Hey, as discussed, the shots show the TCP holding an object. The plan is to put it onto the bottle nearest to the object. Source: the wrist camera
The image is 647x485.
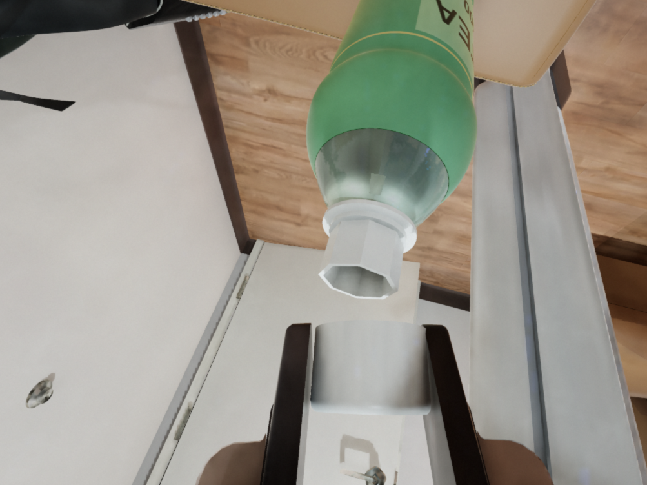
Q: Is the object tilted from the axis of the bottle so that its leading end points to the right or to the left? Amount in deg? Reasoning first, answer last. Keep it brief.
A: Leading end at (370, 330)
10 mm back along its center line: (370, 371)
If it were straight, that would be at (363, 369)
The difference has a component of 7.7 px to the right
At about 3.94 px/mm, that's 7.7 / 3.94 = 2.0 mm
Its back end leans asin(2.0 / 10) = 12° that way, so its leading end points to the left
Final answer: left, 12°

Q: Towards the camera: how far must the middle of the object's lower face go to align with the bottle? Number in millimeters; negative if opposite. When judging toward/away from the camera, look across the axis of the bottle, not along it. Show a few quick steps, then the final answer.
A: Leading end at (370, 330), bottle at (357, 283)
Gap along the axis ≈ 14.2 mm
Pushed straight on, it lands at (379, 282)
Its miss has a component of 5.0 px nearer to the camera
Scale that way ≈ 1.4 px/mm
Offset = 5.0 / 1.4 = 3.6 mm
Final answer: -3.6

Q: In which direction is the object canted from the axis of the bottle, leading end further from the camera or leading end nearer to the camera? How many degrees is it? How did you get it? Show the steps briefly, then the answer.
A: If it were straight, the object would be seen about 73° from end-on
It's seen about 81° from end-on
Its back end leans 81 - 73 = 8° further from the camera, so its leading end points nearer to the camera
Final answer: nearer, 8°

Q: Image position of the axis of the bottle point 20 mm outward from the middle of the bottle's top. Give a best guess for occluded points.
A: (342, 350)

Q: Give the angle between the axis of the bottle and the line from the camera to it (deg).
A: 66°

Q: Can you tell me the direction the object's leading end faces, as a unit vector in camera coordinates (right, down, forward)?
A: [0.02, -0.87, 0.49]

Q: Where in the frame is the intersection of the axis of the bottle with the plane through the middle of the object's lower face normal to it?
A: (347, 329)
